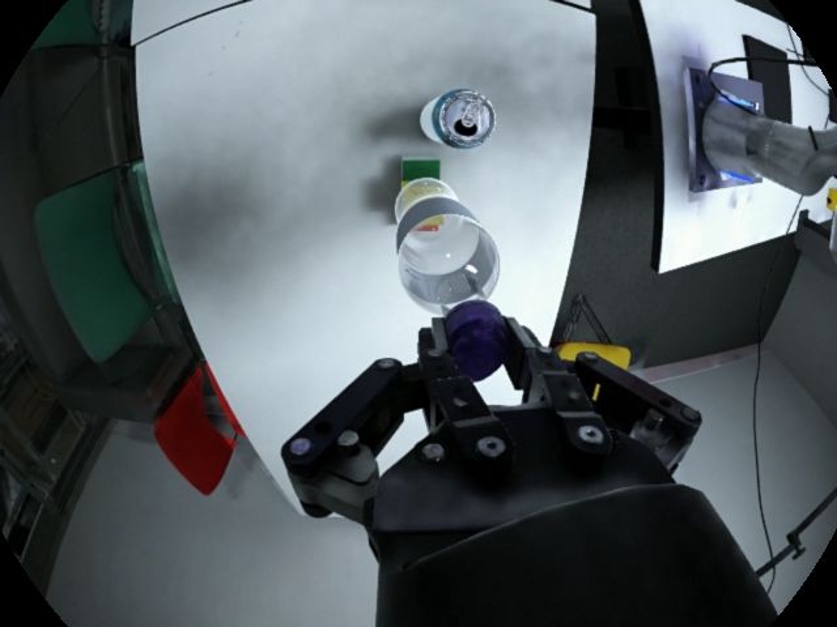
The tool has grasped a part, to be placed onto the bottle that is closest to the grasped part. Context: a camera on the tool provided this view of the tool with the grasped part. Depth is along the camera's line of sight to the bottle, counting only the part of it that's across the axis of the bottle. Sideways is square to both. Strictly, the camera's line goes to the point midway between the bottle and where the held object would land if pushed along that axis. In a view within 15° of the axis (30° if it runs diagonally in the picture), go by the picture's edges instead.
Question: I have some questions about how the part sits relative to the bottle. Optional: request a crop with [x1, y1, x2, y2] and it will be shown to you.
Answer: [400, 250, 540, 390]
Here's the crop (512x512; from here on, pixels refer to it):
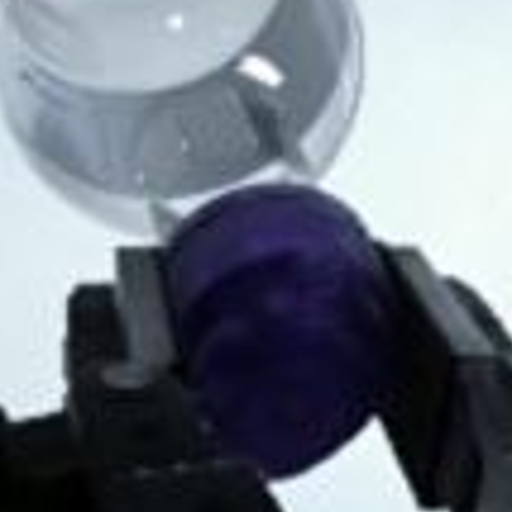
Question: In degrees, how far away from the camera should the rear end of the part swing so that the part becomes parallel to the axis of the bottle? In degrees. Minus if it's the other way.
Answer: 1
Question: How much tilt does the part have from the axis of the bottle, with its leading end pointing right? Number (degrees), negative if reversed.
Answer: 3
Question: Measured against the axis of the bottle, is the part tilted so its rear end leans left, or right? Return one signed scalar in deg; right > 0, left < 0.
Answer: -3
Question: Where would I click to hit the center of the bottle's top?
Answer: [238, 221]
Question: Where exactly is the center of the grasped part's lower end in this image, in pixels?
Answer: [266, 278]
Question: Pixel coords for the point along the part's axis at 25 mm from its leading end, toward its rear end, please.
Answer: [295, 394]
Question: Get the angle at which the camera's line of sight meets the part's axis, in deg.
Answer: 37°
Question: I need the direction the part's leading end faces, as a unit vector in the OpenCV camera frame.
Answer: [-0.01, -0.55, 0.84]
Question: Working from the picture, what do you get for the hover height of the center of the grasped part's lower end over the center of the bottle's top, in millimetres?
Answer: 15 mm
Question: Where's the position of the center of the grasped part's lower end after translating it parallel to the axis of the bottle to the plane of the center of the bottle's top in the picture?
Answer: [244, 220]
